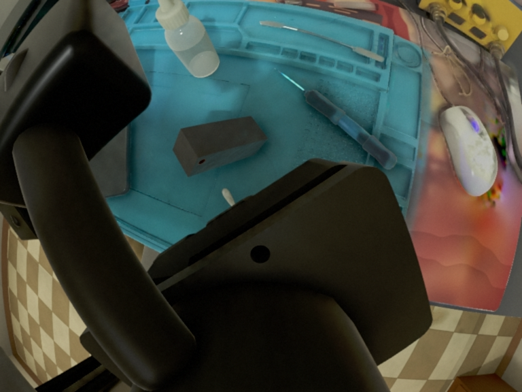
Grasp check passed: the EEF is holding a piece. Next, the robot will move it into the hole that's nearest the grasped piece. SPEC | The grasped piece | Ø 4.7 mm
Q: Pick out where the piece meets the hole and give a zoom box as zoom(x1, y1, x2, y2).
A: zoom(170, 140, 270, 240)
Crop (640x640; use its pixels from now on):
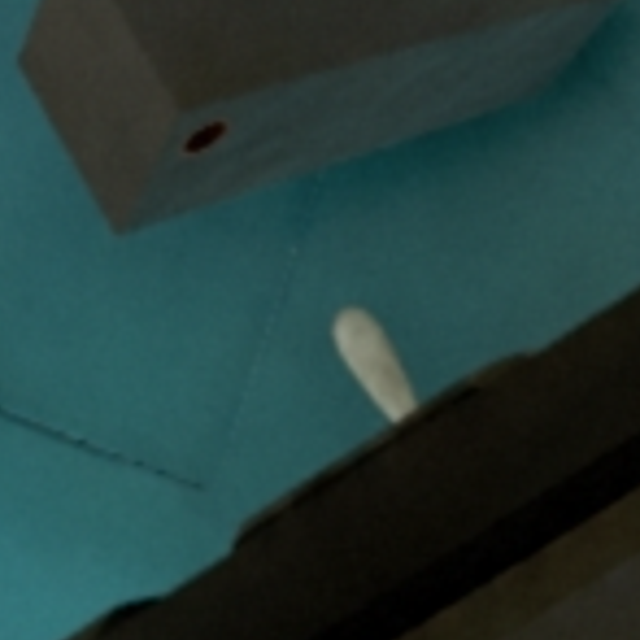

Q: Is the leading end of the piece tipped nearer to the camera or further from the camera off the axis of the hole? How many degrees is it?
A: 0°
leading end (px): [343, 310]
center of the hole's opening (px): [205, 137]
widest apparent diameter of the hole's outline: 52 px
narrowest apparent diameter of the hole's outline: 20 px
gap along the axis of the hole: 24.0 mm
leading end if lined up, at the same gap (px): [320, 320]
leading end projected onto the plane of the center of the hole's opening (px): [228, 129]
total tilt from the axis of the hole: 2°
